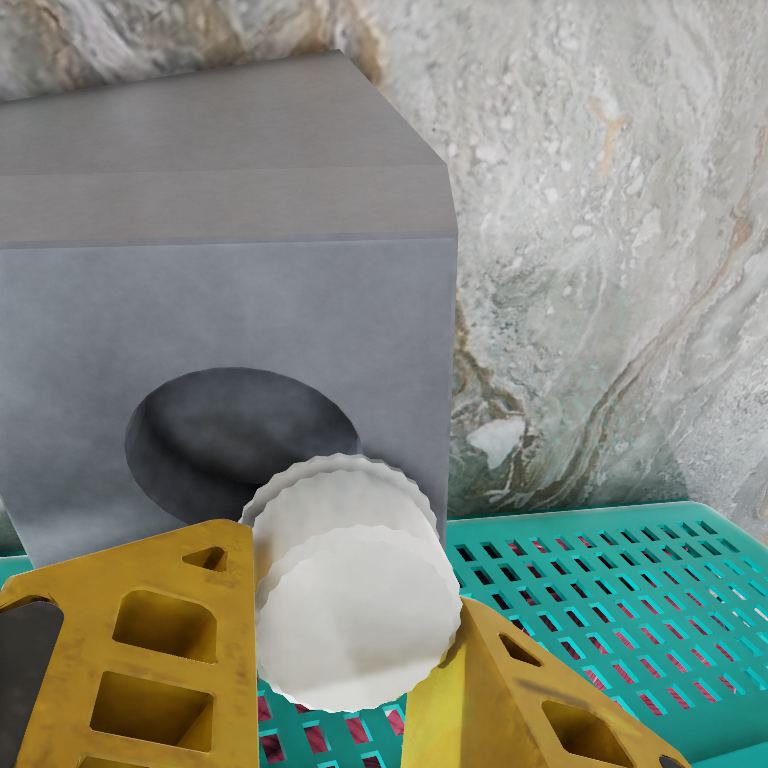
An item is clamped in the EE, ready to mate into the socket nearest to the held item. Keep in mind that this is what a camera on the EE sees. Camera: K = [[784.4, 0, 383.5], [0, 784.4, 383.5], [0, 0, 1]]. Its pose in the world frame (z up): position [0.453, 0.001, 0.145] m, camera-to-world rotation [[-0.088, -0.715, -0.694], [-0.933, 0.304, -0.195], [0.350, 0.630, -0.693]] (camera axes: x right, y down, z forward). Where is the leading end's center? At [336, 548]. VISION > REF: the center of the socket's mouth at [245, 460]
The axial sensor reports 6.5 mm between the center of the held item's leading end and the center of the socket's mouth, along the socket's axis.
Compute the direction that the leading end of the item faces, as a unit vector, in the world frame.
[-0.40, -0.10, -0.91]

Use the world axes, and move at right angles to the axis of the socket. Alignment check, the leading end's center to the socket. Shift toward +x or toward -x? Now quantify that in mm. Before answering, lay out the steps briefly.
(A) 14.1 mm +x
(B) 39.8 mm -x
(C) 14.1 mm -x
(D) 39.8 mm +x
Move to the right ≈ -15.5 mm, along [-0.23, -0.91, 0.35]
Move further from the camera ≈ -10.9 mm, along [-0.97, 0.25, 0.00]
x: -15.5 × -0.23 + -10.9 × -0.97 = 14.1 mm
=> A

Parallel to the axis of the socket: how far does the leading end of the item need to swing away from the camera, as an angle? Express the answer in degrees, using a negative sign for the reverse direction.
-21

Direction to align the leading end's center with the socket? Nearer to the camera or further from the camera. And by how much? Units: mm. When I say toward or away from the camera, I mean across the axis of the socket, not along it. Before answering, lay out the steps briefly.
Leading end at [336, 548], socket at [245, 460]
Gap along the axis ≈ 6.5 mm
Pushed straight in, it lands at [337, 517]
Its miss has a component of 47.3 px further from the camera
Scale that way ≈ 4.33 px/mm
Offset = 47.3 / 4.33 = 10.9 mm
=> 10.9 mm nearer

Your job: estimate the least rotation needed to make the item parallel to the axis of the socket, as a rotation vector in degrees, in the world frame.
[-12, -17, 7]

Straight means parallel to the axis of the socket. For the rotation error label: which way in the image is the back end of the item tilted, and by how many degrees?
Right, 8°

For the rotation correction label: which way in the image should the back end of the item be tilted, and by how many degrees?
Left, 8°

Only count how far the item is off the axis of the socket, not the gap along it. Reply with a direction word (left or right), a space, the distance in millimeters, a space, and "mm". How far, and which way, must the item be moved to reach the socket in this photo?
left 15.5 mm

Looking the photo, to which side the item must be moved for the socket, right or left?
Left

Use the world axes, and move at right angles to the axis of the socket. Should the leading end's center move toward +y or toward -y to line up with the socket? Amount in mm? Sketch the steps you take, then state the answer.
Move to the right ≈ -15.5 mm, along [-0.23, -0.91, 0.35]
Move further from the camera ≈ -10.9 mm, along [-0.97, 0.25, 0.00]
y: -15.5 × -0.91 + -10.9 × 0.25 = 11.4 mm
=> 11.4 mm +y
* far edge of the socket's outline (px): [241, 537]
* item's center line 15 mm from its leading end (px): [350, 603]
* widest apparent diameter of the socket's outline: 240 px
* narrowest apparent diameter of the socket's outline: 169 px
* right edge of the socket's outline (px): [363, 472]
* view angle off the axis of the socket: 45°
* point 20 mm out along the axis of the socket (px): [226, 565]
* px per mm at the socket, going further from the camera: 4.6
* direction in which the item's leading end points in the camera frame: [-0.19, -0.32, 0.93]
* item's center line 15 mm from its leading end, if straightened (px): [332, 631]
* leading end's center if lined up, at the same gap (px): [239, 491]
